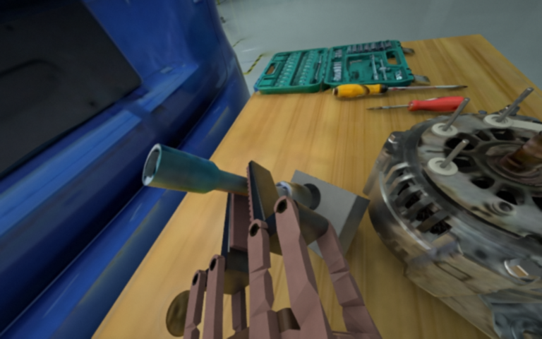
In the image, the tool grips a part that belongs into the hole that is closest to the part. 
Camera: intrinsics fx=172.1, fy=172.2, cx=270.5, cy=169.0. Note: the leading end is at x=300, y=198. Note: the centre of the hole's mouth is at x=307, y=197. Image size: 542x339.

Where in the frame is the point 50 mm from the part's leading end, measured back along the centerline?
x=271, y=193
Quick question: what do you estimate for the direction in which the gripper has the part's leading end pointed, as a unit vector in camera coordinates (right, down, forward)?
[0.65, 0.23, 0.72]
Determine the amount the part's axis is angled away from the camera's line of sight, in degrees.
31.9°
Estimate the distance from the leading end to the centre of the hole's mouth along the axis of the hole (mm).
3.7 mm
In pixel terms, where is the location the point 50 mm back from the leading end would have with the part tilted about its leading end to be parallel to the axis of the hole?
x=268, y=191
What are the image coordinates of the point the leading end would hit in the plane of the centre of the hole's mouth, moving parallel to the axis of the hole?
x=302, y=199
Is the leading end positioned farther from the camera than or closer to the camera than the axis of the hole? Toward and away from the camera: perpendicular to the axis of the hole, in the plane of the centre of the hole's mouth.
Farther
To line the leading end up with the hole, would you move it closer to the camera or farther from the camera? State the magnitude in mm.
Closer, 6.7 mm
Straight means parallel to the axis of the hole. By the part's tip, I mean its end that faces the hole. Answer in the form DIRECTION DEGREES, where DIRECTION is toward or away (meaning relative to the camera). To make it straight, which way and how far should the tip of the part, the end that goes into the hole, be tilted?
toward 3.7
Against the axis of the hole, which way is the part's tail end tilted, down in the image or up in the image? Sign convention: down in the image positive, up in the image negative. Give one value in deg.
0.7
